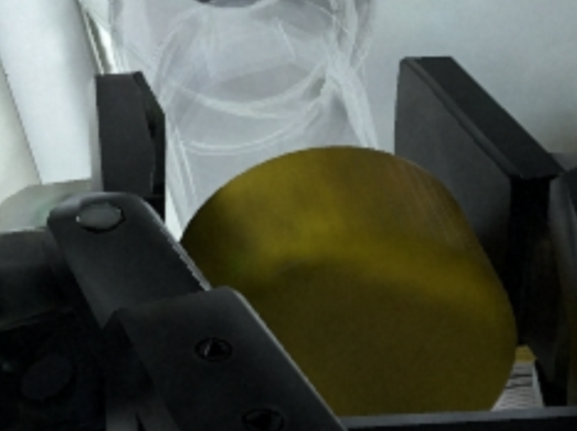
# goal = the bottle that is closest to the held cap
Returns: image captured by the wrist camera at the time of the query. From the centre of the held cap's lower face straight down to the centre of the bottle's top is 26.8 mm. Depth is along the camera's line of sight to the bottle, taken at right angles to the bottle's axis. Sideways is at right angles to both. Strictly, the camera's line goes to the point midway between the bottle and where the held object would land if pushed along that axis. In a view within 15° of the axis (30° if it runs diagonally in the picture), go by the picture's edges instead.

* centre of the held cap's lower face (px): (318, 268)
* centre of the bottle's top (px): (274, 151)
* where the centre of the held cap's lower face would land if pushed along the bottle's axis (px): (279, 161)
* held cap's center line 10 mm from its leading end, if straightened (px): (337, 319)
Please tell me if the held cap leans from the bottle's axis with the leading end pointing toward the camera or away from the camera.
toward
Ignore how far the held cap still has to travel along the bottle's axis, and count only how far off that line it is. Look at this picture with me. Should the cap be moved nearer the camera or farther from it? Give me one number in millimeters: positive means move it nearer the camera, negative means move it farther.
+1.6 mm
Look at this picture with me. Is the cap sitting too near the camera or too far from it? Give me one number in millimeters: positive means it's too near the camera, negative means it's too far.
-1.6 mm
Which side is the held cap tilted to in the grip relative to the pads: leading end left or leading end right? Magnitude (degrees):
left, 1 degree
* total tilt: 7 degrees
